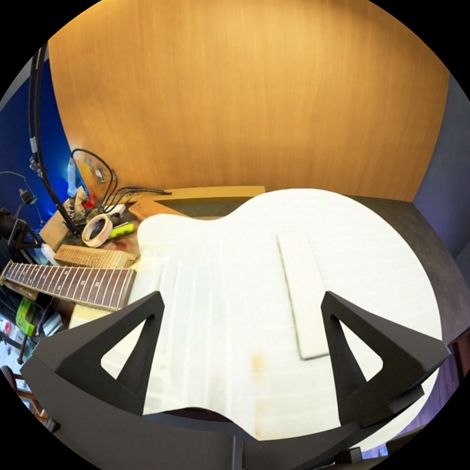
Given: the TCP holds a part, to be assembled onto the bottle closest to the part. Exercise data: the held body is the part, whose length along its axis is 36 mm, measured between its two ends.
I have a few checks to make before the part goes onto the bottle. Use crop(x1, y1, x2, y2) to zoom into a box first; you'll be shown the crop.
crop(0, 190, 100, 290)
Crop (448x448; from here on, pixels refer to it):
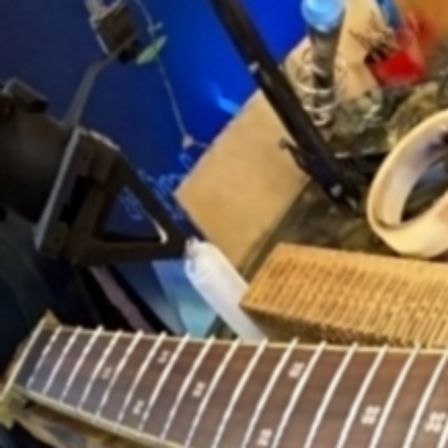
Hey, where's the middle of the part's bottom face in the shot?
[179, 251]
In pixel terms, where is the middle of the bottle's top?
[188, 244]
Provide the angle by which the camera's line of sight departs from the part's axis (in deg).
71
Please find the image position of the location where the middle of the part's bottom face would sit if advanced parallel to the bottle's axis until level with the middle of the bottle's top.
[181, 253]
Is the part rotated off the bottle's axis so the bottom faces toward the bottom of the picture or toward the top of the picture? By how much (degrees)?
3 deg down
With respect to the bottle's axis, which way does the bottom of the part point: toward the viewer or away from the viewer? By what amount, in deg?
2 deg toward
